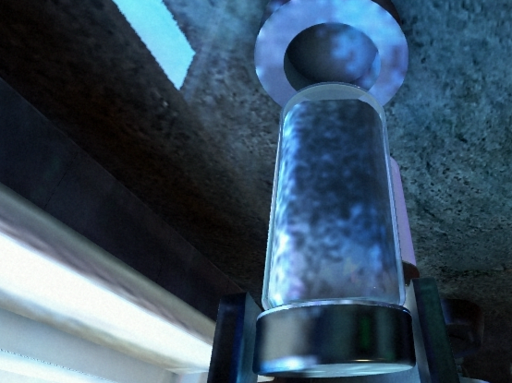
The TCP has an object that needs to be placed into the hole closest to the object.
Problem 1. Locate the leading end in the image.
[333, 115]
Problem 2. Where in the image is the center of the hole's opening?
[332, 67]
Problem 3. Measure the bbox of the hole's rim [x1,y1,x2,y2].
[283, 22, 380, 104]
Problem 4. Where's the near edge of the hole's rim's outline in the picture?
[331, 22]
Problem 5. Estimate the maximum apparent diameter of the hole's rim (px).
97 px
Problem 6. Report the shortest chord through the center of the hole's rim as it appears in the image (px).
82 px
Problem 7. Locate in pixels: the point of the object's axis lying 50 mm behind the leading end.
[334, 228]
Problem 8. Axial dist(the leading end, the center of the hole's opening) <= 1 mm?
no
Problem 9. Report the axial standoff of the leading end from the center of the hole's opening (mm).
29.7 mm
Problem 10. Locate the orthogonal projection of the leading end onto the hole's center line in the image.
[333, 109]
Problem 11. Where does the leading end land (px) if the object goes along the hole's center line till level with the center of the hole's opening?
[332, 73]
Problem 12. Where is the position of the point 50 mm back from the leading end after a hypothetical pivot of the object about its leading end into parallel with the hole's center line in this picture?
[335, 219]
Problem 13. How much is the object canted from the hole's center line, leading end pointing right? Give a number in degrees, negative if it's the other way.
1
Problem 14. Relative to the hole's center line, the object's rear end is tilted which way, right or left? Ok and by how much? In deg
left, 1°
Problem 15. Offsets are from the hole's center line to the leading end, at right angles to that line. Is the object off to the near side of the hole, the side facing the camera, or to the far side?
far
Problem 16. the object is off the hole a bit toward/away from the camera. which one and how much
away, 3.2 mm
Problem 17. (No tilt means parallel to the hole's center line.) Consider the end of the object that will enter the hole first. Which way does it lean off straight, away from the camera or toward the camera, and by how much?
Toward the camera, 8°
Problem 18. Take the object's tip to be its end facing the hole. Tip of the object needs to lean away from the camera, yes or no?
Yes
